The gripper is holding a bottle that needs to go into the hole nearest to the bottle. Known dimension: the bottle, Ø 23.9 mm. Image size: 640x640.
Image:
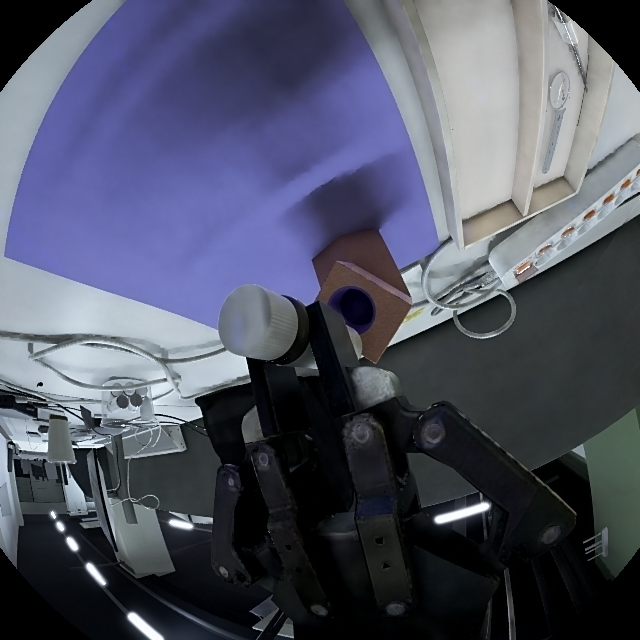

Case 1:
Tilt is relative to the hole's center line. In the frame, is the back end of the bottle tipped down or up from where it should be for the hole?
up

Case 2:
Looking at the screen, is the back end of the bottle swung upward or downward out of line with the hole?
upward

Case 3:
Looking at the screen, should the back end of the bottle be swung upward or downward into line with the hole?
downward

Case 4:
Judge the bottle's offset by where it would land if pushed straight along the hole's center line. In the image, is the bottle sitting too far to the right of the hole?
Yes

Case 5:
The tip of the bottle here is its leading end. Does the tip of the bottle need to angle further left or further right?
Further left

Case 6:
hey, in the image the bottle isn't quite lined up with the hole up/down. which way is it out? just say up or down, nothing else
down
